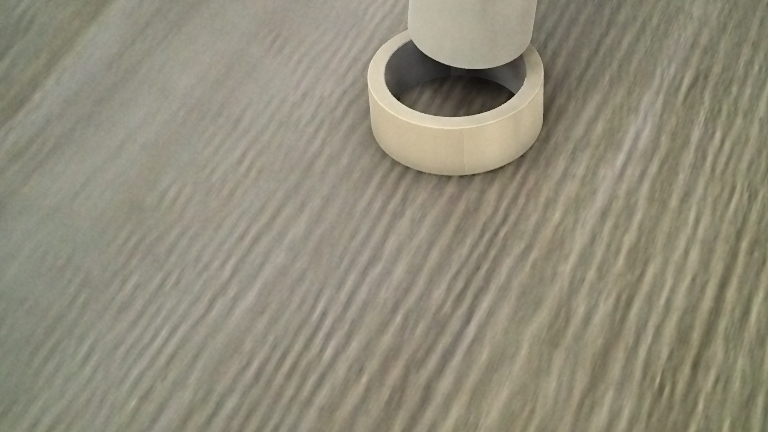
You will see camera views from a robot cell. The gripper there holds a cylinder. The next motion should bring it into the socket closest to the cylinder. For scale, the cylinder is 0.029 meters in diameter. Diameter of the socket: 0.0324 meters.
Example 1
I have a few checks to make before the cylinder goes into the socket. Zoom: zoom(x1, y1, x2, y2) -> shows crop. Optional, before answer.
zoom(330, 0, 620, 290)
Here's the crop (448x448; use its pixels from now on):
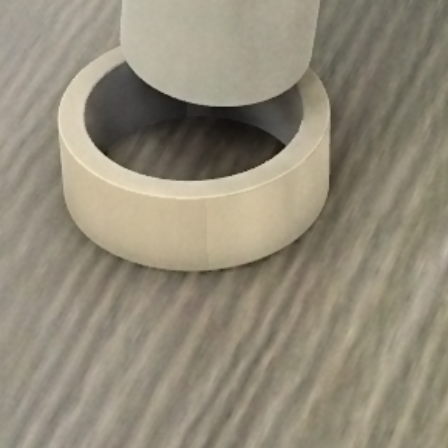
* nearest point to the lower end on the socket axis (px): x=192, y=80
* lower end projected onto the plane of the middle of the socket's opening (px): x=216, y=72
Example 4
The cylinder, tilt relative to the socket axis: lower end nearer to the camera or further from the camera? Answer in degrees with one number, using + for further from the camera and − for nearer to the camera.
4
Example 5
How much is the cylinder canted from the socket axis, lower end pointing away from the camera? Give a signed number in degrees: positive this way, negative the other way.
4
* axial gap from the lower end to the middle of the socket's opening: 5.4 mm
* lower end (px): x=215, y=43
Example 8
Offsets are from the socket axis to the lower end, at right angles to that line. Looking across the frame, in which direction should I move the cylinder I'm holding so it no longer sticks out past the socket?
To the left.
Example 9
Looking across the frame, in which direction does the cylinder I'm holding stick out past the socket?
To the right.
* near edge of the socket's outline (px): x=194, y=180
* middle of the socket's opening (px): x=193, y=109
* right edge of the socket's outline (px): x=303, y=105
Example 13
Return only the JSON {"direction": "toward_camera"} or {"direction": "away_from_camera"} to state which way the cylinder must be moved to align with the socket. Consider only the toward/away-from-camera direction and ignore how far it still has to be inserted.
{"direction": "toward_camera"}
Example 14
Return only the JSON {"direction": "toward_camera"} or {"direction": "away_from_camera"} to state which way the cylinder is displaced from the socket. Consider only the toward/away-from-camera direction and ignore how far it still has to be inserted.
{"direction": "away_from_camera"}
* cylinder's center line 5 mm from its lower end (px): x=218, y=17
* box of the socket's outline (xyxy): [85, 44, 302, 179]
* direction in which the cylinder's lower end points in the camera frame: [-0.04, 0.67, 0.74]
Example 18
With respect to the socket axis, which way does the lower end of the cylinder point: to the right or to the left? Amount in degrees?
6 deg left
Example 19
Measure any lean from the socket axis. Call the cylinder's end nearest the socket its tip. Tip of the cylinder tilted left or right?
Left
